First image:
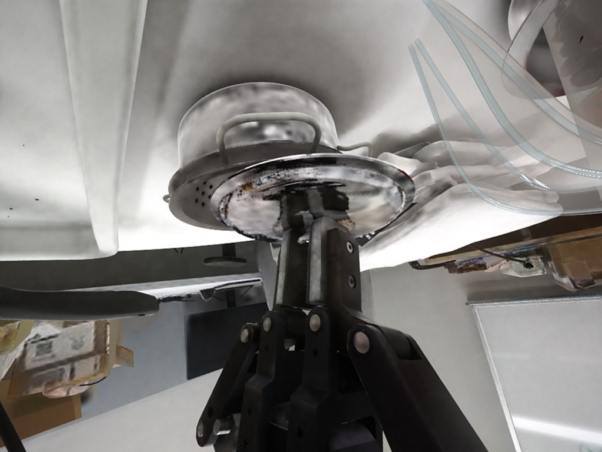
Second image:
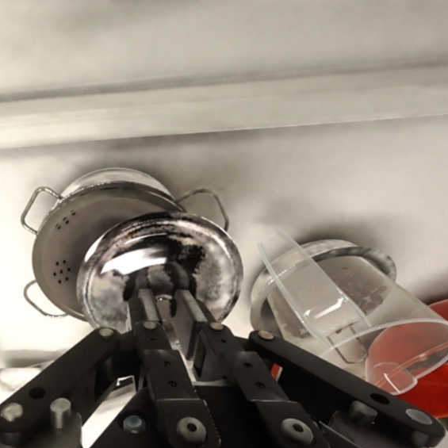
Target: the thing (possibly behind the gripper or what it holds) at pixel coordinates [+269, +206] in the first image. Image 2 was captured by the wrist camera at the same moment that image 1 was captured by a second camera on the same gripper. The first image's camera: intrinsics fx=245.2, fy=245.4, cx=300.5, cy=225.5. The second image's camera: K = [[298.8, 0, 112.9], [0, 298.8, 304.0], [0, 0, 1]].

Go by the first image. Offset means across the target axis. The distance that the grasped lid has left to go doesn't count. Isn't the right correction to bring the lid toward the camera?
No
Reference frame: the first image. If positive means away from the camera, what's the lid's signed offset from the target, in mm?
-12.8 mm
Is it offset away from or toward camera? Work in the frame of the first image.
Toward
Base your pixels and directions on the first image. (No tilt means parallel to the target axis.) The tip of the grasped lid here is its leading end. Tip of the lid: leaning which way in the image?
Right
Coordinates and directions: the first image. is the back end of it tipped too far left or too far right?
left
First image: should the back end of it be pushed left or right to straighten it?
right
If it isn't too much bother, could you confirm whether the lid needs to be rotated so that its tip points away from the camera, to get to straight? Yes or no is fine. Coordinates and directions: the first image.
No
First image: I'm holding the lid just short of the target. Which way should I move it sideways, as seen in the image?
Left.
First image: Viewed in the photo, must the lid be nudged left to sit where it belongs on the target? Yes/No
Yes
